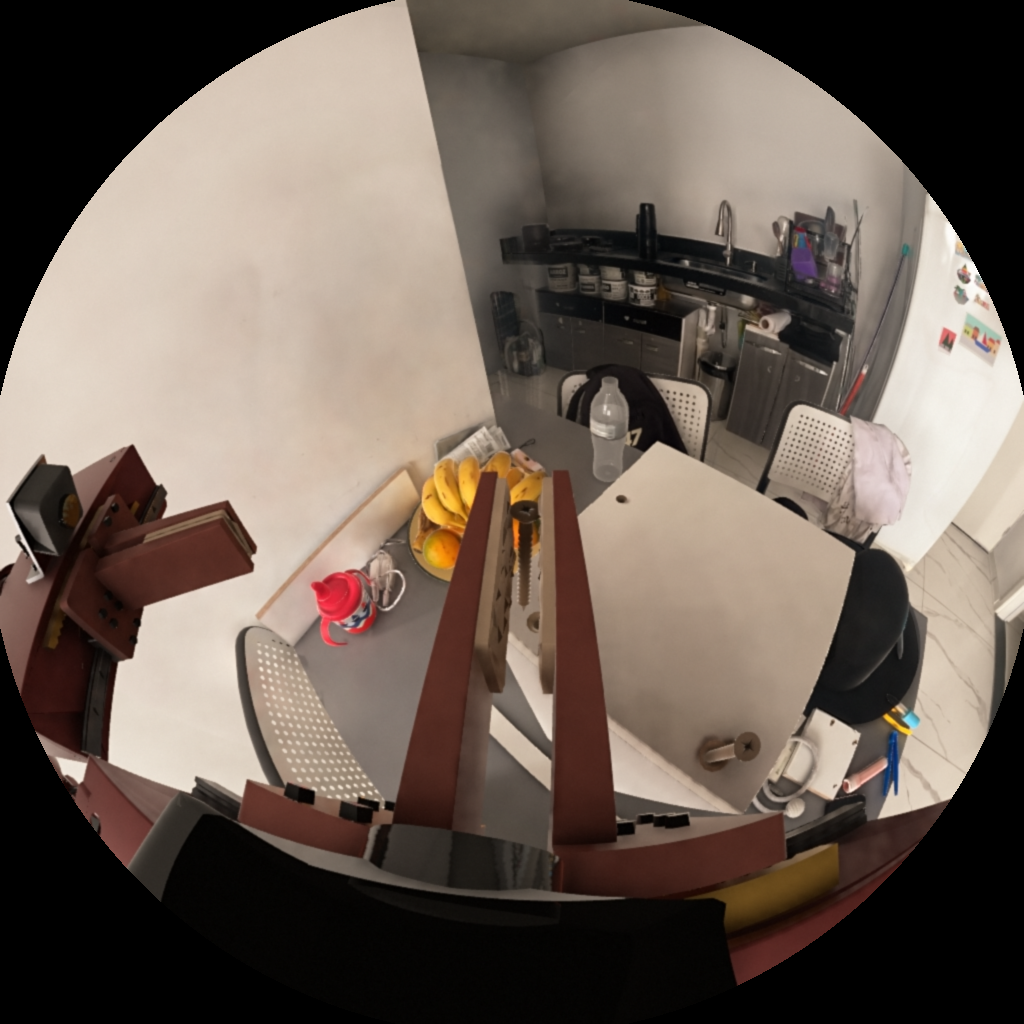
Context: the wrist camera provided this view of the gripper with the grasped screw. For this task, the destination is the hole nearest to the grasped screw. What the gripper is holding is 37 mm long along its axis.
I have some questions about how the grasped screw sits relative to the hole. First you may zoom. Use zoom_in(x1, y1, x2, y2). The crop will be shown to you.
zoom_in(420, 510, 590, 680)
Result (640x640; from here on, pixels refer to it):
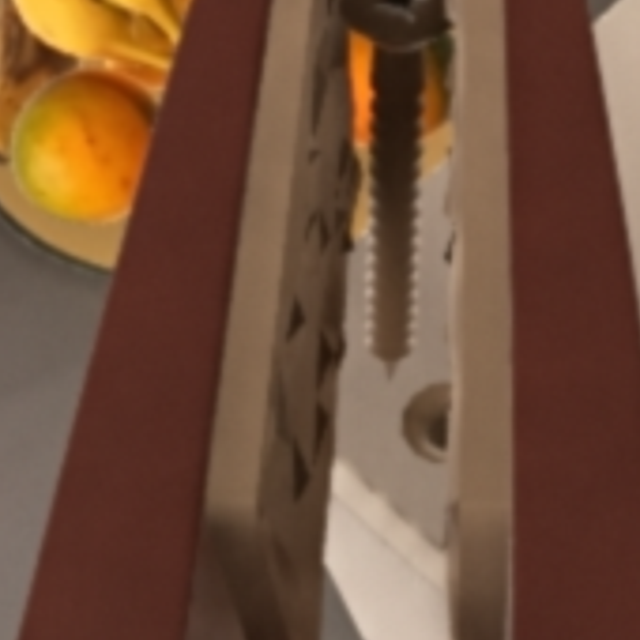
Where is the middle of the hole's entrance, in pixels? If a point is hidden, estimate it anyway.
(445, 421)
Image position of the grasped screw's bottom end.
(389, 381)
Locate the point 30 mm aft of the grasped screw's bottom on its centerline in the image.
(397, 83)
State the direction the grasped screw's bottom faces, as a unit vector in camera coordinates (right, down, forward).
[0.01, 0.79, 0.61]
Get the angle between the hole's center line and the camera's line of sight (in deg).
25.1°
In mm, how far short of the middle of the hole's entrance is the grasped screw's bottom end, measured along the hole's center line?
13.2 mm
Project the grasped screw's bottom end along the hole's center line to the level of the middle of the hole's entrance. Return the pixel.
(408, 449)
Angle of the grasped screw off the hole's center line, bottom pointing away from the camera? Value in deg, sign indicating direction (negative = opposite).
-8.5
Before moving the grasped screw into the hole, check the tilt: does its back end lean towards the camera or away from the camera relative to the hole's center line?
away
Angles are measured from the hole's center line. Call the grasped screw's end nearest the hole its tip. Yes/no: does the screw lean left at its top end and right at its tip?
no
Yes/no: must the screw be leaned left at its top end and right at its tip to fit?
yes
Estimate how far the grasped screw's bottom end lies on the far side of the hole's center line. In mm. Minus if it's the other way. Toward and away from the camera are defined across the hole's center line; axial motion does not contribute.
-1.7
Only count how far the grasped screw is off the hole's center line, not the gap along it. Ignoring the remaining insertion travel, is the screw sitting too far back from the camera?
No.
